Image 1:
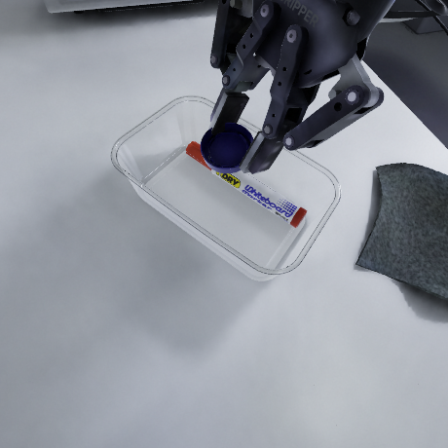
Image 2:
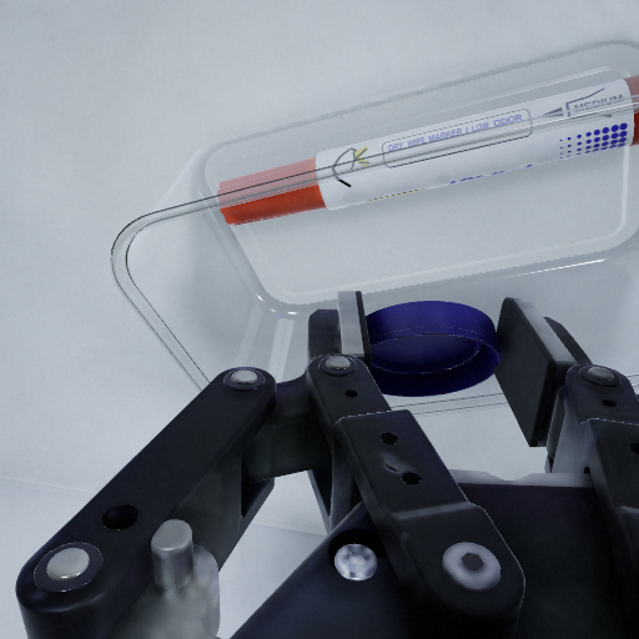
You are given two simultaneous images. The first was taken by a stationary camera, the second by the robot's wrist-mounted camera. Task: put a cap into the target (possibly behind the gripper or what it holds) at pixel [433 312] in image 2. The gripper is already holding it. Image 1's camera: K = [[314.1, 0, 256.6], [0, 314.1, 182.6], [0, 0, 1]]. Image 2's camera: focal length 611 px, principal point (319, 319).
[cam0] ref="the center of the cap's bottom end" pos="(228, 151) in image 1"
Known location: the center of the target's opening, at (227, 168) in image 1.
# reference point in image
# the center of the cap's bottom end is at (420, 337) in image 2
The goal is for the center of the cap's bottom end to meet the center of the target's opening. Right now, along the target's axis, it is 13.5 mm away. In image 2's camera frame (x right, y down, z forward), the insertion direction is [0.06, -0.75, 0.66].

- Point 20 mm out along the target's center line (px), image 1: (228, 152)
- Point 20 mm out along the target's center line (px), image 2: (438, 366)
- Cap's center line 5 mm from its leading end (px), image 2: (421, 353)
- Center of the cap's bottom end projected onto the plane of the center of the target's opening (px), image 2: (417, 302)
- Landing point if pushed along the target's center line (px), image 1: (227, 161)
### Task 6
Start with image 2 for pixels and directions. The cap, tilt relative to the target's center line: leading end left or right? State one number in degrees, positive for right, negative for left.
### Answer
-1.1
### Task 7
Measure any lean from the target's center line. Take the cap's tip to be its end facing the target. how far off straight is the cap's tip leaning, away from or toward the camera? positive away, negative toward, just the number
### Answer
-12.9°
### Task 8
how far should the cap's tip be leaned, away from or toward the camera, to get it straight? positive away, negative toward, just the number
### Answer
+12.9°
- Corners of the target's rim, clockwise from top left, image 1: (100, 153), (190, 90), (348, 181), (281, 283)
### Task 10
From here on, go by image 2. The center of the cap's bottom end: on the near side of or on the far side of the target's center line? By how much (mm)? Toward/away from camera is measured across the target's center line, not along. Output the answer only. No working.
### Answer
5.1 mm to the near side
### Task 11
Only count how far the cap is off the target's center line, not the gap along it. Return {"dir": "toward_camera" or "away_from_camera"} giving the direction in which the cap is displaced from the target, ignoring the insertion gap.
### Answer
{"dir": "toward_camera"}
